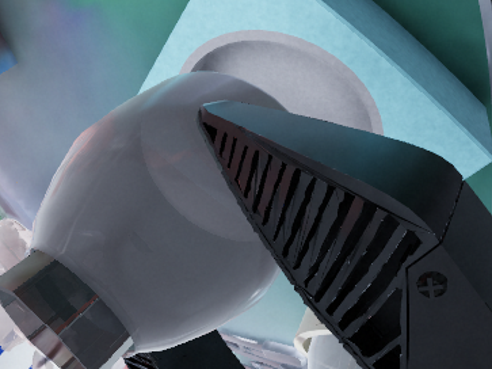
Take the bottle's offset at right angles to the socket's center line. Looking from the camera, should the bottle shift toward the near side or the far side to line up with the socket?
Near side
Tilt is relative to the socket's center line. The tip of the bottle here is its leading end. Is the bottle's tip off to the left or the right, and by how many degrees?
The right, 6°
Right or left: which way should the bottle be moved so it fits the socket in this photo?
right
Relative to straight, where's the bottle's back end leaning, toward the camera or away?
It's leaning toward the camera.
